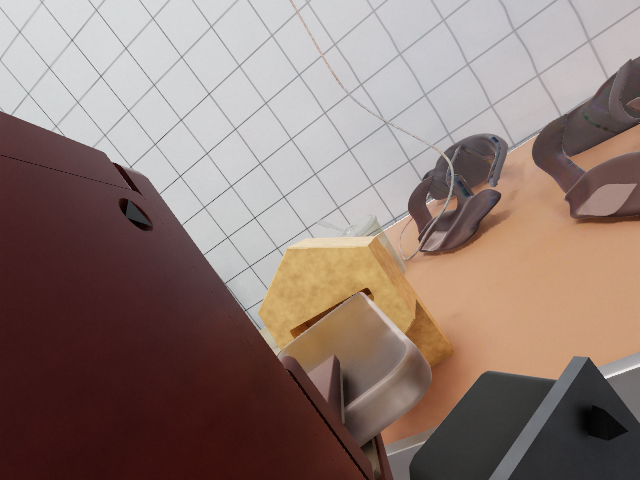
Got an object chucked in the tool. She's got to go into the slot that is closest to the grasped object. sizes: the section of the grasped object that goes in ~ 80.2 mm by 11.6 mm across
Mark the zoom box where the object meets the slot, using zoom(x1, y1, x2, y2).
zoom(200, 240, 380, 420)
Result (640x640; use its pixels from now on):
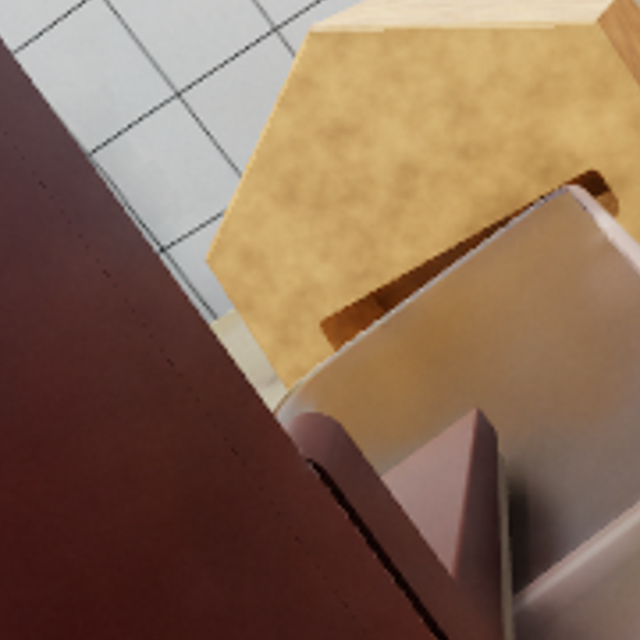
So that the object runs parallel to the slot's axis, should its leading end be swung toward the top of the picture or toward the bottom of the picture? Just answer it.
Up
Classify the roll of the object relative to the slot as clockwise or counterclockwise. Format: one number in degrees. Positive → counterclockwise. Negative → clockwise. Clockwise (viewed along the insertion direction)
+4
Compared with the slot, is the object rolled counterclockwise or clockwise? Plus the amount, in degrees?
Counterclockwise, 4°
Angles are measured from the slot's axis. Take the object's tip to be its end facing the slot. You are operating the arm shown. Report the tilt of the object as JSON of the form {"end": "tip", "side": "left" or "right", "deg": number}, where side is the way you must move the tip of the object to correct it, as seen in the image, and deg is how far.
{"end": "tip", "side": "right", "deg": 15}
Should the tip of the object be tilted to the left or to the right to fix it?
The tip should be tilted to the right.
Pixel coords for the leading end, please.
(439, 305)
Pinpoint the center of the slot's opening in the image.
(464, 270)
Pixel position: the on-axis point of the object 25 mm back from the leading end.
(438, 333)
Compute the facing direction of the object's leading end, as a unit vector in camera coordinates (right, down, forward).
[0.02, 0.04, 1.00]
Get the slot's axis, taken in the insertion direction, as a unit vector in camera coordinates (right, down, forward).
[0.28, -0.16, 0.95]
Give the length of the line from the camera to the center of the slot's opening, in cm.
28.2 cm
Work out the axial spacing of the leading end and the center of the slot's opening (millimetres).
19.7 mm
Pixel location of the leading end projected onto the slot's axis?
(441, 304)
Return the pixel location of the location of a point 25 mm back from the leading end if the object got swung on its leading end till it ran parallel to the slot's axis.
(404, 356)
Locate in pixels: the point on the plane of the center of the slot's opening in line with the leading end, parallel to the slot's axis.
(462, 271)
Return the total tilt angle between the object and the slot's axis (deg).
19°
